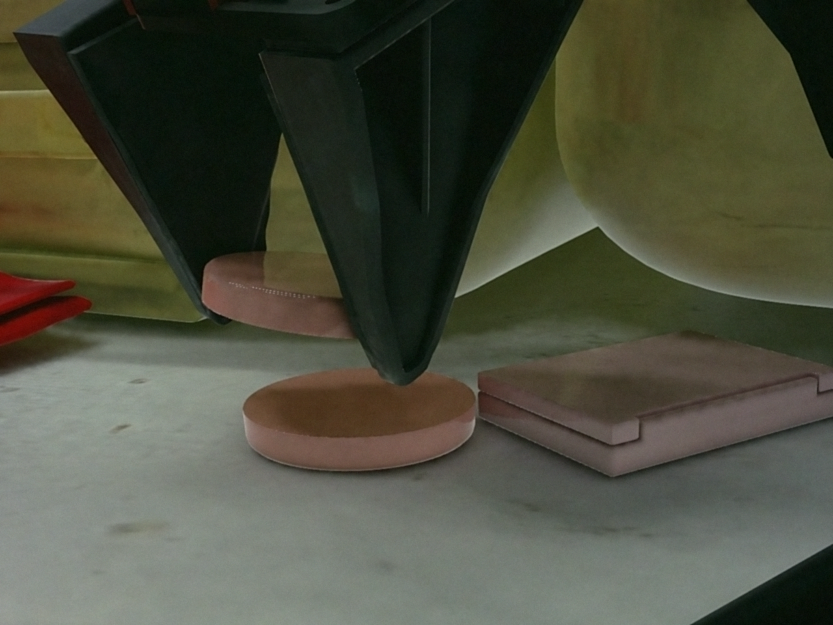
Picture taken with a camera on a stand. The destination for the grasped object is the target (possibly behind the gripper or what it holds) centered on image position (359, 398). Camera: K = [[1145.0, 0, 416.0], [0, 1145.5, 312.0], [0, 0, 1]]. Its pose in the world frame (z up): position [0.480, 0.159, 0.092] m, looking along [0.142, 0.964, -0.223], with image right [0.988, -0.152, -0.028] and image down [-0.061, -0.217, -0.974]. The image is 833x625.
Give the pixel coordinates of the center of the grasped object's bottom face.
(325, 308)
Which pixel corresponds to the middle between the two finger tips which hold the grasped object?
(335, 311)
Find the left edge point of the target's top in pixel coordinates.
(241, 404)
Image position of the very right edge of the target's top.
(475, 393)
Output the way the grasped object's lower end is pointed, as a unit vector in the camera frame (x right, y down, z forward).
[-0.11, 0.97, 0.21]
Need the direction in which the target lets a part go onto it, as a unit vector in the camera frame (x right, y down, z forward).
[0.03, 0.97, 0.22]
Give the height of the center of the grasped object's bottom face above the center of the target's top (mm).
25 mm
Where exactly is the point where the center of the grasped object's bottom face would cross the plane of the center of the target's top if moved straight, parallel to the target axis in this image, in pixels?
(329, 409)
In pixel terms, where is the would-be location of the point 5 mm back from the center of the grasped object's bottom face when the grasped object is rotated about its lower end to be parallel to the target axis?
(324, 287)
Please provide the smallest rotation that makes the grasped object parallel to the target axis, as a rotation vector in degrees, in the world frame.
[0, -8, 0]
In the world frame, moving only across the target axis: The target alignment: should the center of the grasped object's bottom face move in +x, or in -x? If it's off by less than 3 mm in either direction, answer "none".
+x
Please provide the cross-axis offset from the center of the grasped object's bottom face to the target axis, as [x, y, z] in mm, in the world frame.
[7.8, 6.4, 0.0]
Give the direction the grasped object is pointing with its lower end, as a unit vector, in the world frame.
[-0.14, 0.01, -0.99]
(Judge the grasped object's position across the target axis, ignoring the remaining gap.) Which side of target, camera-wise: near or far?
Near.
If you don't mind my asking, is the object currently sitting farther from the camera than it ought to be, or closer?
closer
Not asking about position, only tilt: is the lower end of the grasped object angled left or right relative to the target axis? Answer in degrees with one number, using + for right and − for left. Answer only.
-8
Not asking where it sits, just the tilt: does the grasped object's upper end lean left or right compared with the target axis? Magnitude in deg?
Right, 8°
